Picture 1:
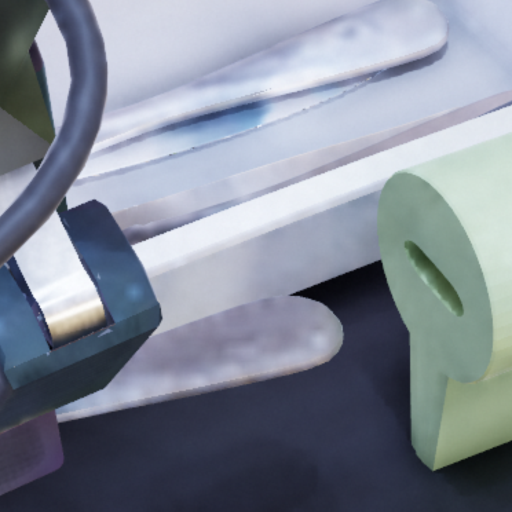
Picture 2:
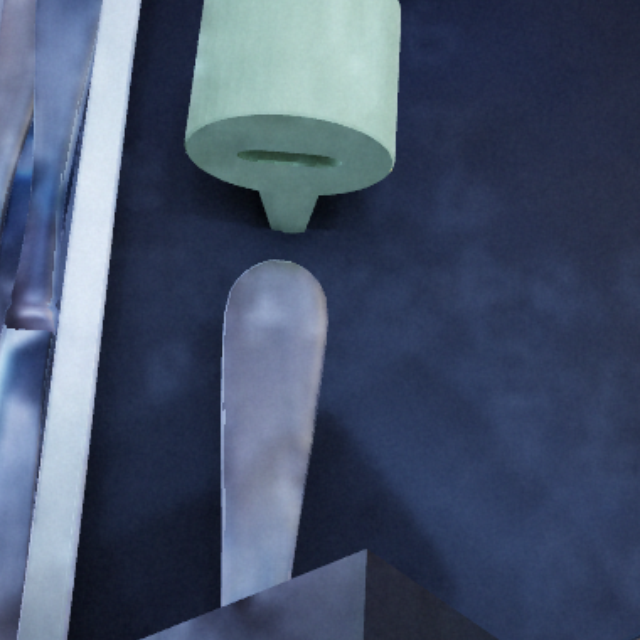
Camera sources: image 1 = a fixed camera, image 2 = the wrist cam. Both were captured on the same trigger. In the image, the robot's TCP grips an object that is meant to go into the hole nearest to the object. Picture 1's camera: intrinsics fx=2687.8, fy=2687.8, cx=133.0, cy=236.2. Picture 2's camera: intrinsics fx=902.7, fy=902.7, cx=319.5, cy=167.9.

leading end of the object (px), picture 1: [336, 319]
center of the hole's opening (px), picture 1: [433, 278]
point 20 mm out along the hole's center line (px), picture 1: [348, 308]
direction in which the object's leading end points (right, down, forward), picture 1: [0.89, -0.23, 0.40]
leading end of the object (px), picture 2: [280, 261]
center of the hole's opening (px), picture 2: [289, 159]
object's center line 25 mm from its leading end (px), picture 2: [271, 378]
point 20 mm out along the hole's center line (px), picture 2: [281, 246]
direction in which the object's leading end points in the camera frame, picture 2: [0.05, -0.88, 0.47]
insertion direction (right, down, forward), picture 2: [0.07, -0.92, 0.37]
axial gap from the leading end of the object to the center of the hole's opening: 23 mm
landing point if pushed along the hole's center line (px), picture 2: [289, 161]
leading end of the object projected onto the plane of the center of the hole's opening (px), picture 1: [433, 283]
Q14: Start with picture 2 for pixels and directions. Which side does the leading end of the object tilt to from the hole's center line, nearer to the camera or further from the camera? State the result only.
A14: further
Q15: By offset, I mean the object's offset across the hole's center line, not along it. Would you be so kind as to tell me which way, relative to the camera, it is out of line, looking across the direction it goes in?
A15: Away from the camera
